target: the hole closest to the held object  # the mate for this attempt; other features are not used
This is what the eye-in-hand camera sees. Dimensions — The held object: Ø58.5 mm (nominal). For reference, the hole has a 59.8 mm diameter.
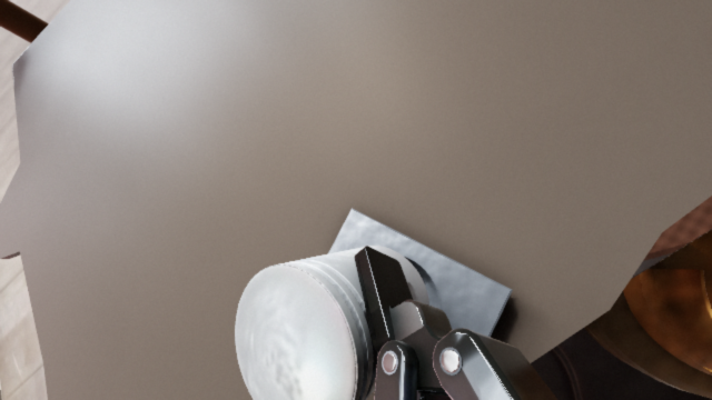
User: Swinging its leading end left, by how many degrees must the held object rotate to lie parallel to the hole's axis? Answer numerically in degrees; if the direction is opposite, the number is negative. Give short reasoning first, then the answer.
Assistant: Leading end at (377, 299)
50 mm back along its center line: (318, 331)
If it were straight, that would be at (346, 312)
The difference has a component of 29.9 px left
At about 2.36 px/mm, that's 29.9 / 2.36 = 12.7 mm
Its tail end leans asin(12.7 / 50) = 15° that way, so its leading end points right
Answer: 15
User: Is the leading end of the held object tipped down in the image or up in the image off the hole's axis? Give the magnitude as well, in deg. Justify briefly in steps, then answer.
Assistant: Leading end at (377, 299)
50 mm back along its center line: (318, 331)
If it were straight, that would be at (346, 312)
The difference has a component of 21.7 px down in the image
At about 2.71 px/mm, that's 21.7 / 2.71 = 8.0 mm
Its tail end leans asin(8.0 / 50) = 9° that way, so its leading end points up in the image
Answer: up, 9°
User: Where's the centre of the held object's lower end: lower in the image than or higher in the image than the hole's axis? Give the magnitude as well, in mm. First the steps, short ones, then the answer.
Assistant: Leading end at (377, 299), hole at (389, 303)
Gap along the axis ≈ 22.0 mm
Pushed straight in, it lands at (386, 295)
Its miss has a component of 7.5 px up in the image
Scale that way ≈ 1.71 px/mm
Offset = 7.5 / 1.71 = 4.4 mm
Answer: higher, 4.4 mm
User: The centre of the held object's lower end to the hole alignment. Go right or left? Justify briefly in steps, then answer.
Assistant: Leading end at (377, 299), hole at (389, 303)
Gap along the axis ≈ 22.0 mm
Pushed straight in, it lands at (386, 295)
Its miss has a component of 2.8 px left
Scale that way ≈ 1.61 px/mm
Offset = 2.8 / 1.61 = 1.7 mm
Answer: right
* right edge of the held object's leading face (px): (430, 305)
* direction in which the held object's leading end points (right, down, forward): [0.54, 0.03, 0.84]
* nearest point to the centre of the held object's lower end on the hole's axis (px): (380, 308)
